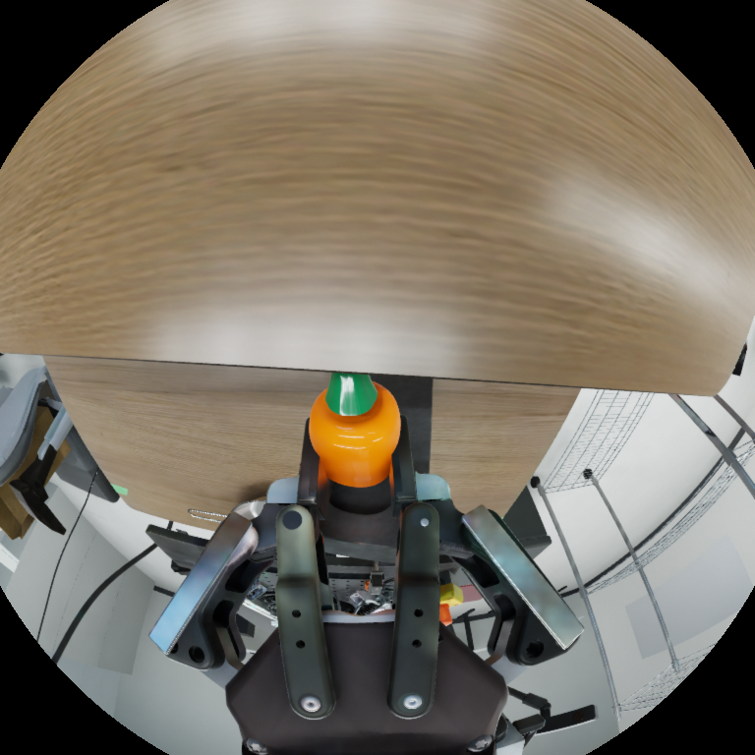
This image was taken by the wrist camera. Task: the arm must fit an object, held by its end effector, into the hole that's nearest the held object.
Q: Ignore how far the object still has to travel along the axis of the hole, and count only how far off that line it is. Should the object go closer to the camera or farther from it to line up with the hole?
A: Farther
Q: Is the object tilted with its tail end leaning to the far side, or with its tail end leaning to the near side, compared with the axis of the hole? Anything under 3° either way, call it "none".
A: Near side
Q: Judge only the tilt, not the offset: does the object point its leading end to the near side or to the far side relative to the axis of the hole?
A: Far side
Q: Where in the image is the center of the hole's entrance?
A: [362, 484]
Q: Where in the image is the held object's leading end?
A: [357, 455]
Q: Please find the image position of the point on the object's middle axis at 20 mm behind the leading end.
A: [354, 428]
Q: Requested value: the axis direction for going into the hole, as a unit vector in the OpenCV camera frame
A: [0.04, 0.84, 0.55]
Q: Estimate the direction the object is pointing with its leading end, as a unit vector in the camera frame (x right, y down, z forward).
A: [0.01, 0.71, 0.70]
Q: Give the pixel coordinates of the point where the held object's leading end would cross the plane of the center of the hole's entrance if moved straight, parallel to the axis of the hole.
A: [361, 489]
